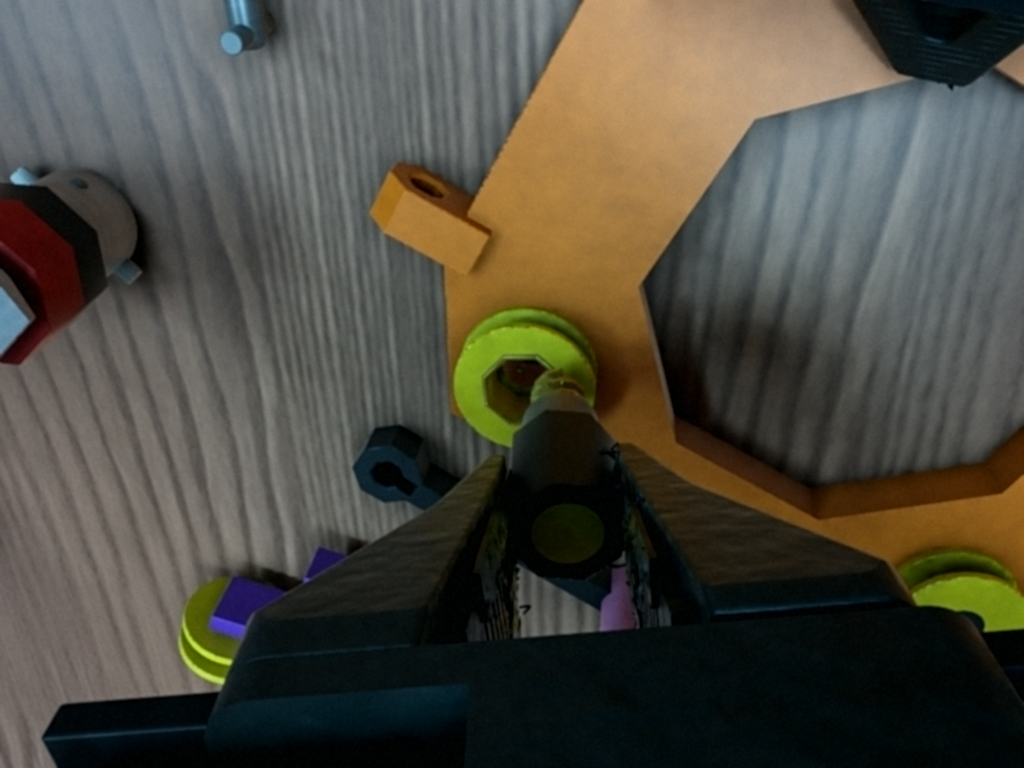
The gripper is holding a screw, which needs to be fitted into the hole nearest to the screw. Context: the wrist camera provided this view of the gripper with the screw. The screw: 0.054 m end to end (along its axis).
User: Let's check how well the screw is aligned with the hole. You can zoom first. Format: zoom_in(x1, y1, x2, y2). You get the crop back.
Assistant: zoom_in(440, 280, 710, 550)
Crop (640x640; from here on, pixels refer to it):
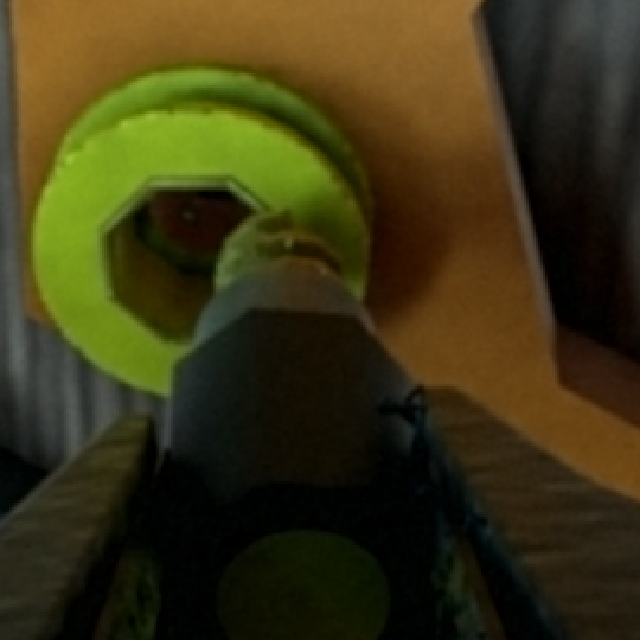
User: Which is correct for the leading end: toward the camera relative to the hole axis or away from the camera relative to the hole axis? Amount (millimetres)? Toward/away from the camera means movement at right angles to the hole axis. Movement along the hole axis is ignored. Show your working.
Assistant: Leading end at (278, 261), hole at (198, 264)
Gap along the axis ≈ 6.4 mm
Pushed straight in, it lands at (283, 228)
Its miss has a component of 51.6 px toward the camera
Scale that way ≈ 8.64 px/mm
Offset = 51.6 / 8.64 = 6.0 mm
=> Toward, 6.0 mm
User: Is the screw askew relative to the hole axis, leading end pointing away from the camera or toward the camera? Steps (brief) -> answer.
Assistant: Leading end at (278, 261)
50 mm back along its center line: (300, 573)
If it were straight, that would be at (225, 594)
The difference has a component of 32.3 px toward the camera
At about 10.38 px/mm, that's 32.3 / 10.38 = 3.1 mm
Its tail end leans asin(3.1 / 50) = 4° that way, so its leading end points away from the camera
=> Away
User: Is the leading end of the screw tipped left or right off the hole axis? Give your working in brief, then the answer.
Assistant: Leading end at (278, 261)
50 mm back along its center line: (300, 573)
If it were straight, that would be at (225, 594)
The difference has a component of 68.9 px right
At about 13.31 px/mm, that's 68.9 / 13.31 = 5.2 mm
Its tail end leans asin(5.2 / 50) = 6° that way, so its leading end points left
=> Left
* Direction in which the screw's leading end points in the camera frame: [0.01, -0.46, 0.89]
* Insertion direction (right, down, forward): [0.12, -0.50, 0.86]
